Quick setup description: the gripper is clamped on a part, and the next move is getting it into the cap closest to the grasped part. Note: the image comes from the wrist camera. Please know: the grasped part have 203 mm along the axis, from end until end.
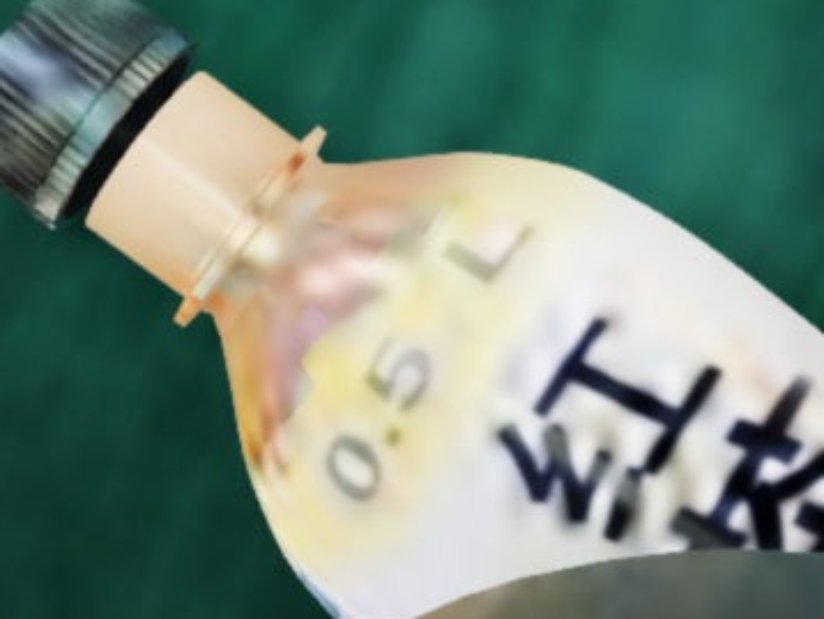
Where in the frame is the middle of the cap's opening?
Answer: (126, 136)
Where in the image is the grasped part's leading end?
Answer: (145, 148)
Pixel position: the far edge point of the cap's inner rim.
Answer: (137, 144)
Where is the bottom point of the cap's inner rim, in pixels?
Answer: (65, 219)
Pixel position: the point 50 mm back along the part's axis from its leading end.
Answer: (464, 379)
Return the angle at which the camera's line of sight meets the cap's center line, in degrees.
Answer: 81 degrees
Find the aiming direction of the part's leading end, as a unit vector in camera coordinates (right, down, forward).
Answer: [-0.81, -0.59, 0.02]
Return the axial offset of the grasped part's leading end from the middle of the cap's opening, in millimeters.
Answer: 2.9 mm
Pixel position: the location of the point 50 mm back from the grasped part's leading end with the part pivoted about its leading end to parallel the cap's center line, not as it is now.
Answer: (465, 378)
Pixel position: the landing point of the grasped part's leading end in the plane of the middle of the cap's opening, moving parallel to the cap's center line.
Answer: (126, 135)
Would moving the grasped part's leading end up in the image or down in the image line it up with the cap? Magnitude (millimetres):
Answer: down, 0.2 mm
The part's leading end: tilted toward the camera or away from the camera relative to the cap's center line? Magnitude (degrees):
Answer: 0 degrees
